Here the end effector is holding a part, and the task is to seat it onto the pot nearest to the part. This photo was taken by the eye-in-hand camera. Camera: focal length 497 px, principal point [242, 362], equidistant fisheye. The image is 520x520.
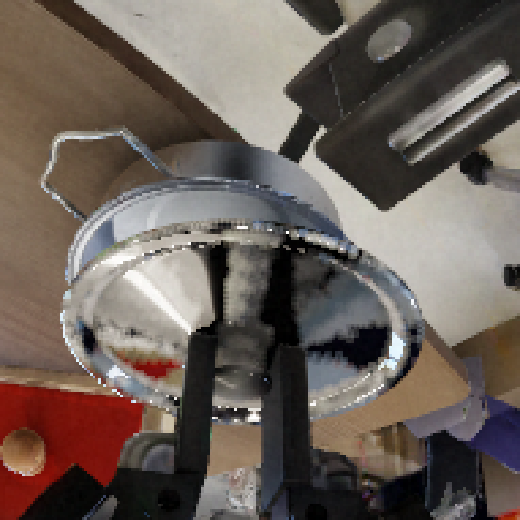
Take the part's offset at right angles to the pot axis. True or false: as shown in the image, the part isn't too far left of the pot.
True
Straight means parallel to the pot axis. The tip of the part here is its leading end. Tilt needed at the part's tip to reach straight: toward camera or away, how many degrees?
Away, 2°
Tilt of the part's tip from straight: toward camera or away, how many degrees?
Toward, 2°
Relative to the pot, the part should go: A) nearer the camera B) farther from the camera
B
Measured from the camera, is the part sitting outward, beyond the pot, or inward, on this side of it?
Inward
